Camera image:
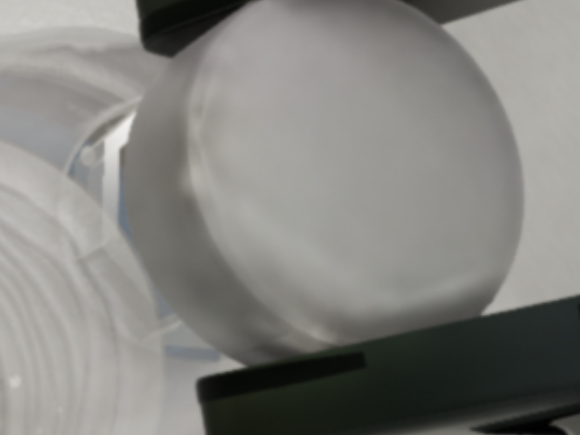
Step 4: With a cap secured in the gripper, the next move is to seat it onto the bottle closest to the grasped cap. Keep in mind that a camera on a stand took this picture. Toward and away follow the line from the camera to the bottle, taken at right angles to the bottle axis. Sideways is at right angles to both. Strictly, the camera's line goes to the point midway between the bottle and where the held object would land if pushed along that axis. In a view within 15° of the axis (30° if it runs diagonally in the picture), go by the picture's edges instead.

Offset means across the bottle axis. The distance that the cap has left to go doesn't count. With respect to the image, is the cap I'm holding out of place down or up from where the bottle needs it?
down

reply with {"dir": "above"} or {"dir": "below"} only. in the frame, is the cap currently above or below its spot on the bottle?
{"dir": "below"}

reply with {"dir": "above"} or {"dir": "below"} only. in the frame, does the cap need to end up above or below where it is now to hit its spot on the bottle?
{"dir": "above"}

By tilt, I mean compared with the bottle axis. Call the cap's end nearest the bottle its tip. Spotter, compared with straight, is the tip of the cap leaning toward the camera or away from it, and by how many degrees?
Toward the camera, 5°

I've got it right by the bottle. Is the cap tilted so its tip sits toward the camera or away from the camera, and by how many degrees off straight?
Tip toward the camera, 5°

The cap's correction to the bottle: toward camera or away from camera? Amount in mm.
Away from camera, 0.9 mm.

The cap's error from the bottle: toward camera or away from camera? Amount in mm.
Toward camera, 0.9 mm.
